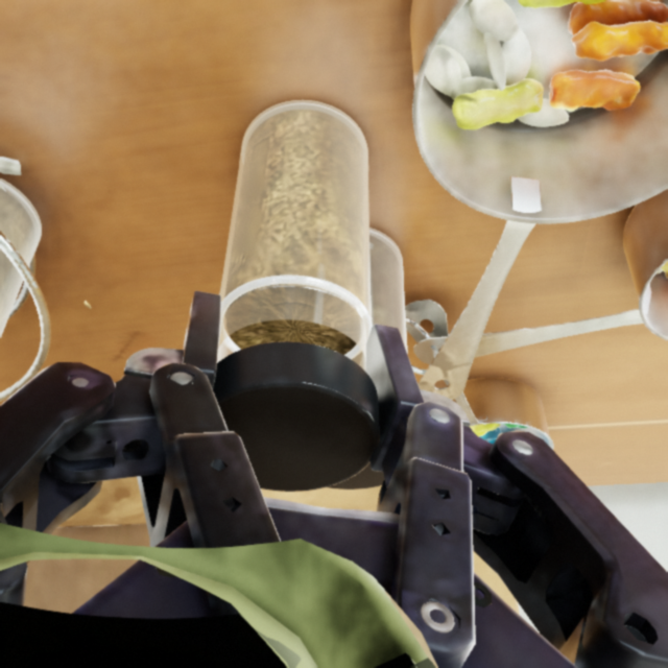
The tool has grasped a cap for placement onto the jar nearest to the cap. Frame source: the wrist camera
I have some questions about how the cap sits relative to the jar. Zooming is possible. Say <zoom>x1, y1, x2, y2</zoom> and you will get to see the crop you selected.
<zoom>60, 160, 400, 500</zoom>
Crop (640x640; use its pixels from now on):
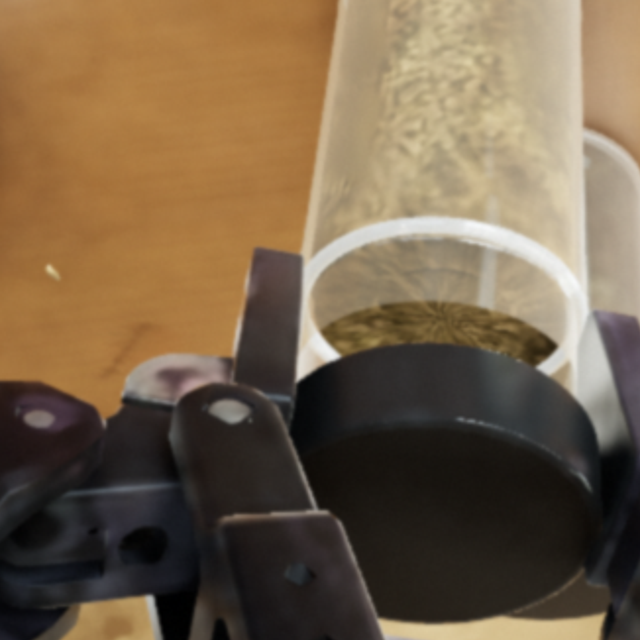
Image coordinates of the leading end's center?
(432, 456)
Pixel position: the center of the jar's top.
(440, 325)
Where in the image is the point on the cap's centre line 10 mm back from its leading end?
(429, 516)
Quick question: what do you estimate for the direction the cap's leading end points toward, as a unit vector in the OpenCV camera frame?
[0.00, -0.71, 0.70]
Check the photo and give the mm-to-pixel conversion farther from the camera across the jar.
4.1
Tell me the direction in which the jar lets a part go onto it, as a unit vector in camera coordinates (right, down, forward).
[0.02, -0.80, 0.59]
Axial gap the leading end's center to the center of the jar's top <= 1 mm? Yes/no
no
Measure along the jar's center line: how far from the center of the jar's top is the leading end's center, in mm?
23 mm
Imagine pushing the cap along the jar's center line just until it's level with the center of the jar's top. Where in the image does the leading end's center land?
(441, 317)
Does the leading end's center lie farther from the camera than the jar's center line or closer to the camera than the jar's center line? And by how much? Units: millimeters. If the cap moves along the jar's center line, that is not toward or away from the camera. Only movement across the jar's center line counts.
2 mm closer
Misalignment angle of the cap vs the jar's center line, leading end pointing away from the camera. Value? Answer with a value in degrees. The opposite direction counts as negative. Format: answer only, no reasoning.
+8.3
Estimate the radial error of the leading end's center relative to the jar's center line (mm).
2
